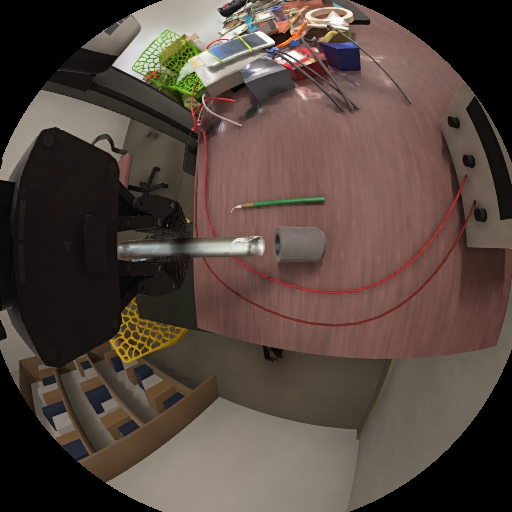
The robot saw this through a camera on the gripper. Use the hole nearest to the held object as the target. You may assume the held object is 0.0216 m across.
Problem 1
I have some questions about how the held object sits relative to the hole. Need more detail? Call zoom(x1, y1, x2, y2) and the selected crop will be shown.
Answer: zoom(180, 190, 310, 320)
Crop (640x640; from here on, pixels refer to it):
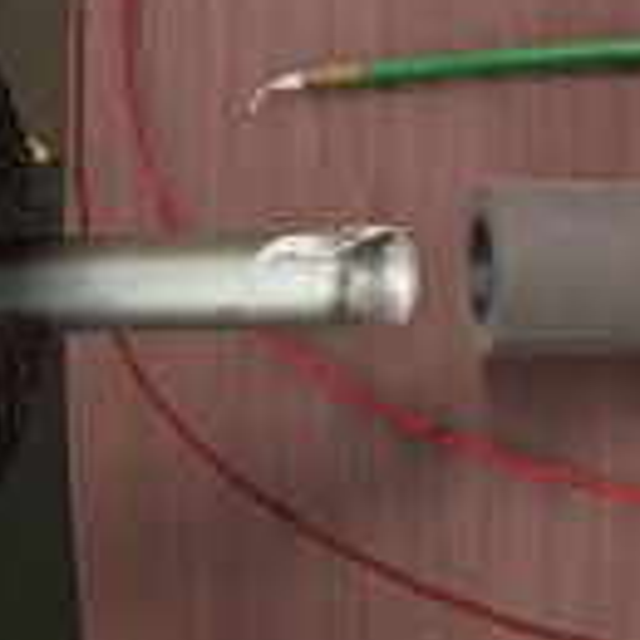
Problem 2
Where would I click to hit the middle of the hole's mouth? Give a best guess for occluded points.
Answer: (479, 268)
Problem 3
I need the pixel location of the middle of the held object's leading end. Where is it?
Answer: (411, 277)
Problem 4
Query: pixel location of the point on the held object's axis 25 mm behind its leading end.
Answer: (297, 278)
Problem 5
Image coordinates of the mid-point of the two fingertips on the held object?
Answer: (32, 274)
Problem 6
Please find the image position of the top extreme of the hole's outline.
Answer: (479, 219)
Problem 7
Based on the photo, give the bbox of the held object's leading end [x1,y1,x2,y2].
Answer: [403, 233, 419, 320]
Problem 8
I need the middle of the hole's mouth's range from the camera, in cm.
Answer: 21.8 cm
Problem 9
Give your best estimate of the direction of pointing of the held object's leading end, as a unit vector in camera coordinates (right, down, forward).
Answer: [0.99, -0.02, 0.14]
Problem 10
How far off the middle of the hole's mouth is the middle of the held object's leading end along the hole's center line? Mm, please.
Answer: 18 mm
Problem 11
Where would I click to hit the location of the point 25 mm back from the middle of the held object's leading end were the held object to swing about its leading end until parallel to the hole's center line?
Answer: (297, 278)
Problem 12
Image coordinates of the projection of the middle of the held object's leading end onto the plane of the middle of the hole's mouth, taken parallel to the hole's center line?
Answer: (490, 276)
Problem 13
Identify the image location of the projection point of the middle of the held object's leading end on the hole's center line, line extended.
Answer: (403, 268)
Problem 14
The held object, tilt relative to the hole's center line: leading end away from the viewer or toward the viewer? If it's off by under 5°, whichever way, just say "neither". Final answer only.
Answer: neither
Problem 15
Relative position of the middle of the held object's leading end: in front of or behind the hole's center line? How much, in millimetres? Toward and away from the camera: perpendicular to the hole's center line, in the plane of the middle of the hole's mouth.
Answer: Hard to tell from this view: probably between 27 mm in front and 7 mm in front. A closer look or another angle would help.
